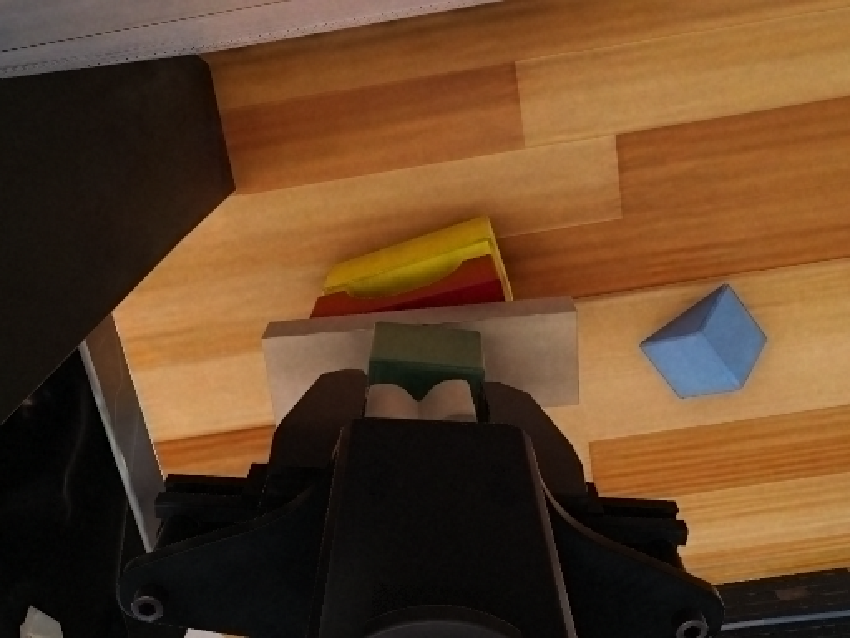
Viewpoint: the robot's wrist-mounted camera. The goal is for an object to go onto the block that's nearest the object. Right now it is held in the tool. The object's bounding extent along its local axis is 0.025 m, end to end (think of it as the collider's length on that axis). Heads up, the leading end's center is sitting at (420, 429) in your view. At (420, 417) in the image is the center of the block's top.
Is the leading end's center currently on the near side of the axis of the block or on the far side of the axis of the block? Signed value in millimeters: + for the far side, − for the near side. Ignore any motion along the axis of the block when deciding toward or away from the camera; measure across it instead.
-0.4
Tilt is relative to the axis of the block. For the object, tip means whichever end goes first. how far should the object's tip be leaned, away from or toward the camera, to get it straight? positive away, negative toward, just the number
-8°
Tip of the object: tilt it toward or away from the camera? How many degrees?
Toward, 8°
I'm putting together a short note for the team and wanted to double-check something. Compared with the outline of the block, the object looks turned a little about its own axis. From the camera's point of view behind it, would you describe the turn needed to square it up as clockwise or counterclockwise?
Clockwise
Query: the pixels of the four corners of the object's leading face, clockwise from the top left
(367, 381), (469, 378), (471, 475), (371, 478)
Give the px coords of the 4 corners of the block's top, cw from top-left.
(368, 358), (485, 370), (469, 473), (358, 462)
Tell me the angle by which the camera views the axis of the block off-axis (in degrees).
27°
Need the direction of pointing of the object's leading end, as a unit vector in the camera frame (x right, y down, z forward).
[-0.02, -0.21, 0.98]
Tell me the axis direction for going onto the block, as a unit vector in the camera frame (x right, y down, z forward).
[0.00, -0.34, 0.94]
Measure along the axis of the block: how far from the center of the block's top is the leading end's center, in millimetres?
6.8 mm
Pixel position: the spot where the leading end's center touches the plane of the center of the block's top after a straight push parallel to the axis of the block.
(420, 416)
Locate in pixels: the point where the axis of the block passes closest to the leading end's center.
(420, 430)
